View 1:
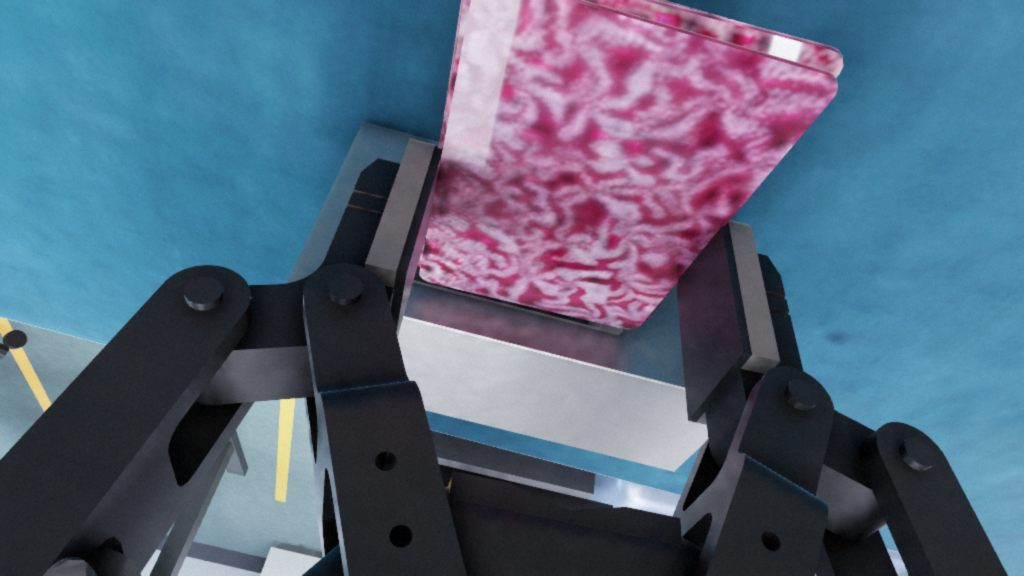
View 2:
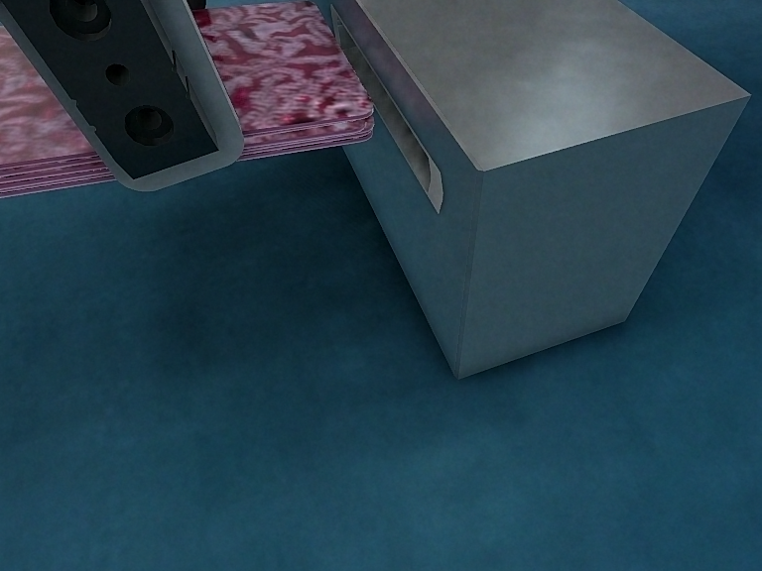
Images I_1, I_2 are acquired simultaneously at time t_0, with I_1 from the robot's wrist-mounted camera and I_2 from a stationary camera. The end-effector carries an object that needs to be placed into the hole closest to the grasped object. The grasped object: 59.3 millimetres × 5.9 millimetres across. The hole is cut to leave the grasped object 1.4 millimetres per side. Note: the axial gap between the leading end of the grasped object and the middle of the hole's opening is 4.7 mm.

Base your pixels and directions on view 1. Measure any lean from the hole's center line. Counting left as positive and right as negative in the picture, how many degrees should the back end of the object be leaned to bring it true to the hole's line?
1.8°

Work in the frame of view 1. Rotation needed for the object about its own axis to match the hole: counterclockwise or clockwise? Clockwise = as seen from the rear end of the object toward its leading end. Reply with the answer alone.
clockwise

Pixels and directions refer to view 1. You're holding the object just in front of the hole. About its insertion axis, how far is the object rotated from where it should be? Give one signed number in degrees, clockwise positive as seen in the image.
-2.4°

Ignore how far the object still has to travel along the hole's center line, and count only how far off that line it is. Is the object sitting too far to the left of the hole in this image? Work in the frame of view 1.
No

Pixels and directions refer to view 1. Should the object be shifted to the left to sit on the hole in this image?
Yes

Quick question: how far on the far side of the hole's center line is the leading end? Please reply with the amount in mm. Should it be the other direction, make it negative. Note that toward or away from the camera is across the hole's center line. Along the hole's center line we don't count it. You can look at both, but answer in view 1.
-2.9

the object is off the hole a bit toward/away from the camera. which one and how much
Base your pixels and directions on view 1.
toward, 2.9 mm

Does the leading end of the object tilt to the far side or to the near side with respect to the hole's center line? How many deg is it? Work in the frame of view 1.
far side, 6.0 degrees
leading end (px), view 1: [530, 297]
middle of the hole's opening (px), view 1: [490, 285]
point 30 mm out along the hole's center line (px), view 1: [512, 209]
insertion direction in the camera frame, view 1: [-0.20, 0.58, 0.79]
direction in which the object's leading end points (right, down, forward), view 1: [-0.20, 0.49, 0.85]
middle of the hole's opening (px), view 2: [377, 94]
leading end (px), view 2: [342, 60]
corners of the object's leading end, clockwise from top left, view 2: [313, 0], [379, 109], [378, 136], [315, 24]
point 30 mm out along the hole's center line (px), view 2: [245, 127]
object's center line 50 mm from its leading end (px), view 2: [108, 87]
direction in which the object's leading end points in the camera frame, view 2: [0.95, -0.21, 0.23]
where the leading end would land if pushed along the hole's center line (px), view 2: [361, 55]
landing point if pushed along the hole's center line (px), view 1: [526, 307]

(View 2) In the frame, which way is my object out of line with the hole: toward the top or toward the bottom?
top

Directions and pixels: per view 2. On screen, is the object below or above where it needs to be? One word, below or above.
above
